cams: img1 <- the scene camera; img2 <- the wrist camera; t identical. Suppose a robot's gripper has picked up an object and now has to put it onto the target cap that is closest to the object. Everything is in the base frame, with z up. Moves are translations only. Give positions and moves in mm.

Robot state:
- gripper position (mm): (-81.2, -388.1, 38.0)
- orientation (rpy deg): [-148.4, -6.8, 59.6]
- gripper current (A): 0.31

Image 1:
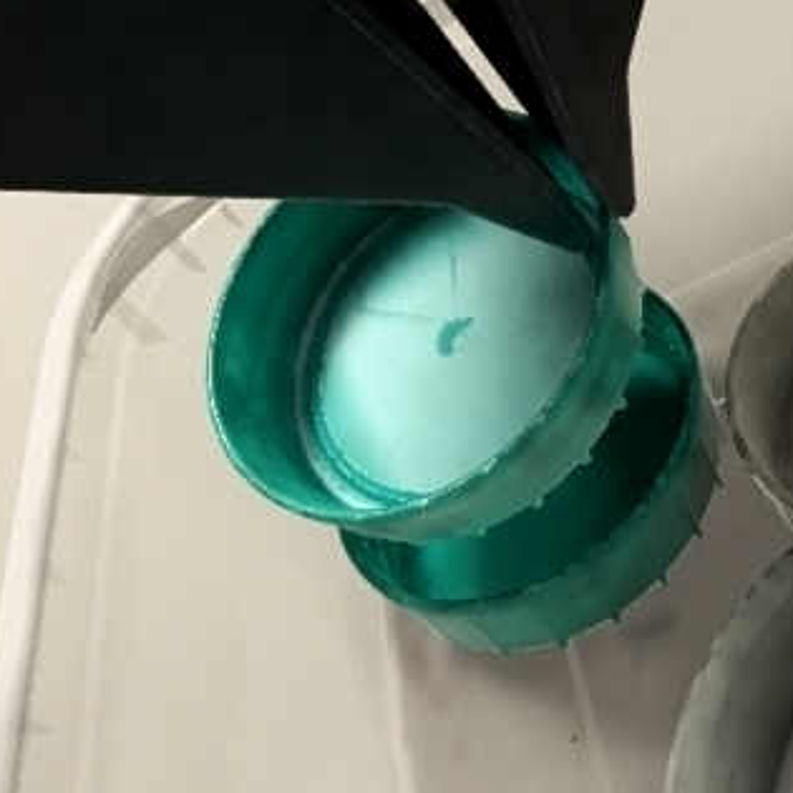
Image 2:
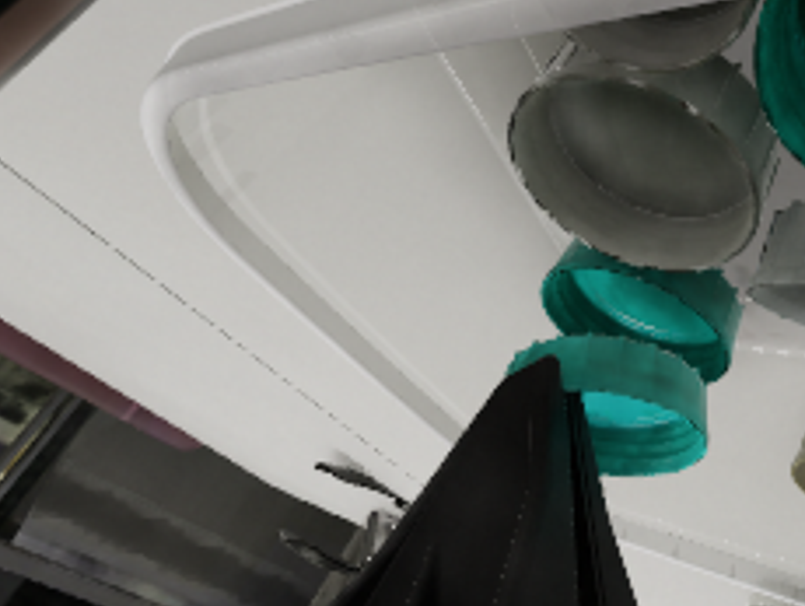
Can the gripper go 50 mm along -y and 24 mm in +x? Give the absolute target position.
(-57.2, -438.1, 38.0)
